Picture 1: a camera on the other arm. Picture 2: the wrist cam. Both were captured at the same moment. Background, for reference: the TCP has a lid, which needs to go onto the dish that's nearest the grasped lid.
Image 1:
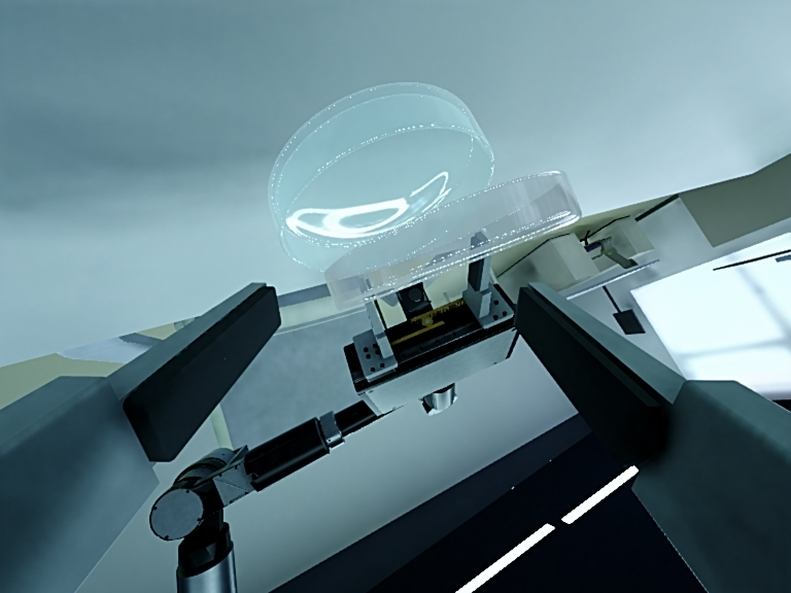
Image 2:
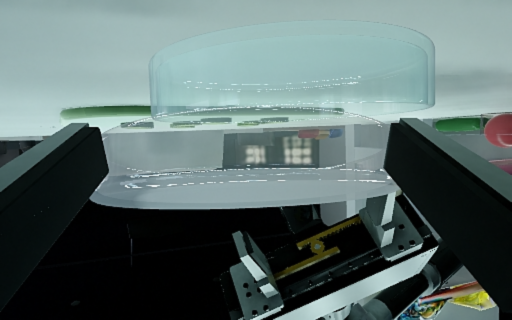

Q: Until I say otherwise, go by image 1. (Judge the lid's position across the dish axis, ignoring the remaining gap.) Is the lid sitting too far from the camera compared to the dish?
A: Yes
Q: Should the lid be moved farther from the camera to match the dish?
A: No
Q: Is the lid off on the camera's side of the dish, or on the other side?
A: the other side
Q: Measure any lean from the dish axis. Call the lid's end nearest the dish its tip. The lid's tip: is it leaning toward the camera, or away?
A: toward
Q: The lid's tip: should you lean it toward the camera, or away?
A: away
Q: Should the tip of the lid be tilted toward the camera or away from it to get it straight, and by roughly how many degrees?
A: Away from the camera, 15°
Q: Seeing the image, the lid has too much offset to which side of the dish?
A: The right
